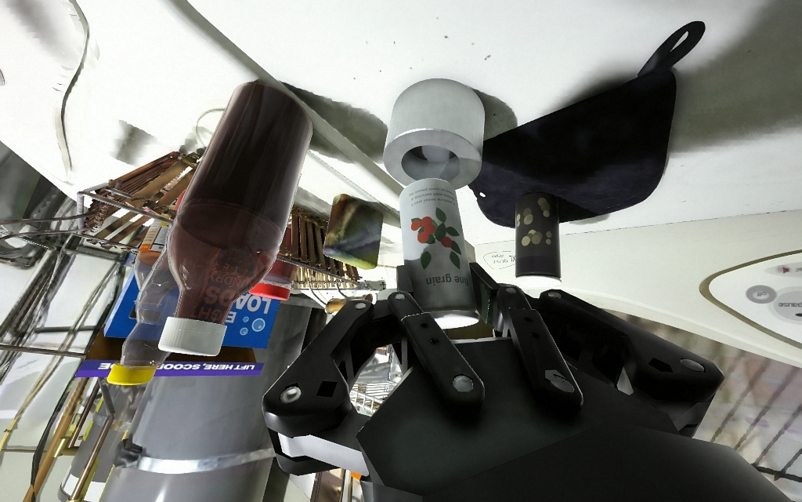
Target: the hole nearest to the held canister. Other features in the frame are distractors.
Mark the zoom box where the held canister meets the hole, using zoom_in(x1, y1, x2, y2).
zoom_in(300, 80, 550, 330)
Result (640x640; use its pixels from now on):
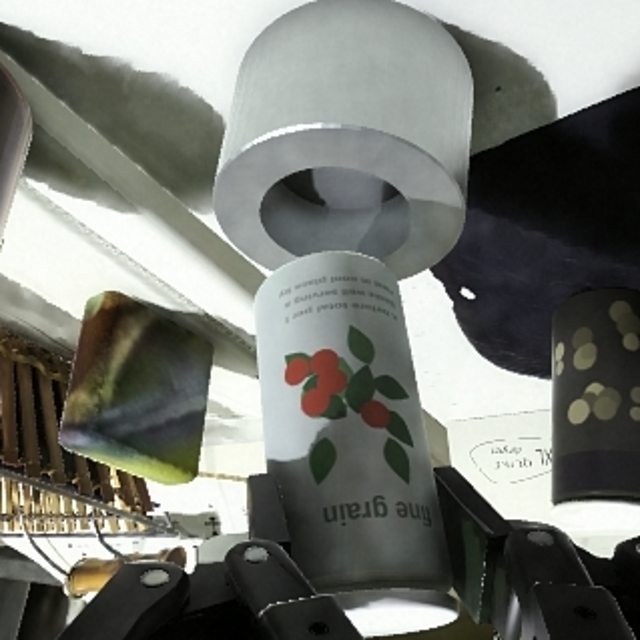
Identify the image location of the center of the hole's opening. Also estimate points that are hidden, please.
[335, 221]
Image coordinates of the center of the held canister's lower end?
[325, 295]
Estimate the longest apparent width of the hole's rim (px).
154
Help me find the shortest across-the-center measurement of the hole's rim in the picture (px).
98
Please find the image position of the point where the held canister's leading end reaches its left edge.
[254, 298]
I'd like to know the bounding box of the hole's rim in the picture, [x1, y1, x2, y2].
[259, 166, 413, 265]
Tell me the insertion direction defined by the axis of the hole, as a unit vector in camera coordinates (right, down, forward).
[0.15, -0.94, 0.32]
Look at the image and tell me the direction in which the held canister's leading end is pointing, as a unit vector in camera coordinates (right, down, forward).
[-0.05, -0.91, 0.41]
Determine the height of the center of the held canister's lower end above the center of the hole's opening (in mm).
25
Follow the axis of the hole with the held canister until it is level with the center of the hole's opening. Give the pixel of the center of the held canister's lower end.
[335, 222]
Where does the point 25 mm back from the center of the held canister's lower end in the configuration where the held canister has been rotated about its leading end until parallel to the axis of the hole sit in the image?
[314, 374]
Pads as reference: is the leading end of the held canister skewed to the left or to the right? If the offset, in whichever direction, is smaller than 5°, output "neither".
neither
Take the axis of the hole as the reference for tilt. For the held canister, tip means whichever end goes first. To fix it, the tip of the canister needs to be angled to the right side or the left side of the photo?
It needs to be angled to the right side.
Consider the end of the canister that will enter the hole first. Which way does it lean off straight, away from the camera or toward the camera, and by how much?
Away from the camera, 5°
